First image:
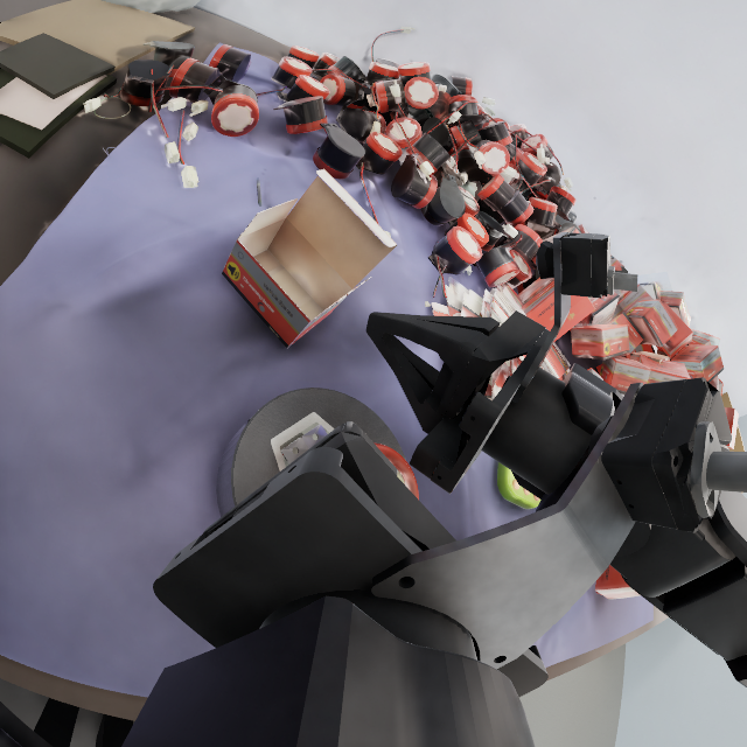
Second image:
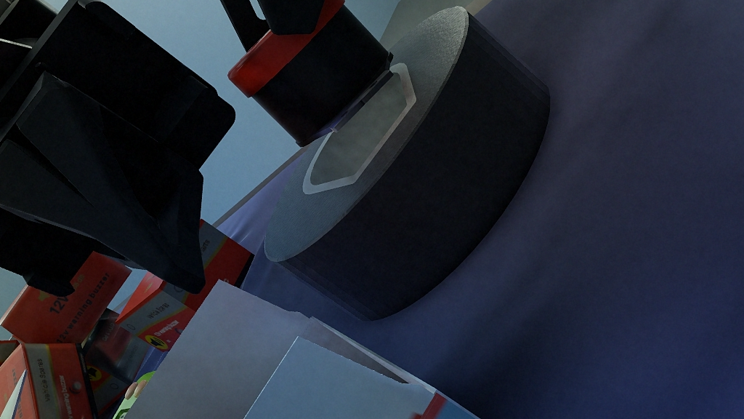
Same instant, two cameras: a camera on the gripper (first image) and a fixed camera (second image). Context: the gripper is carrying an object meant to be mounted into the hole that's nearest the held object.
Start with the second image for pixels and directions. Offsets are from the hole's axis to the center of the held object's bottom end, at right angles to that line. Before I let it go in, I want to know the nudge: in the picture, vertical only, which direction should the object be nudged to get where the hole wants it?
Down
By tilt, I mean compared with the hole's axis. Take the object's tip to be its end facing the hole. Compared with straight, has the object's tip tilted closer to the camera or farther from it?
Closer to the camera.
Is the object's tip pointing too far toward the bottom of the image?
Yes
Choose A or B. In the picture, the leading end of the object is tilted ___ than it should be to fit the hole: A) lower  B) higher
A
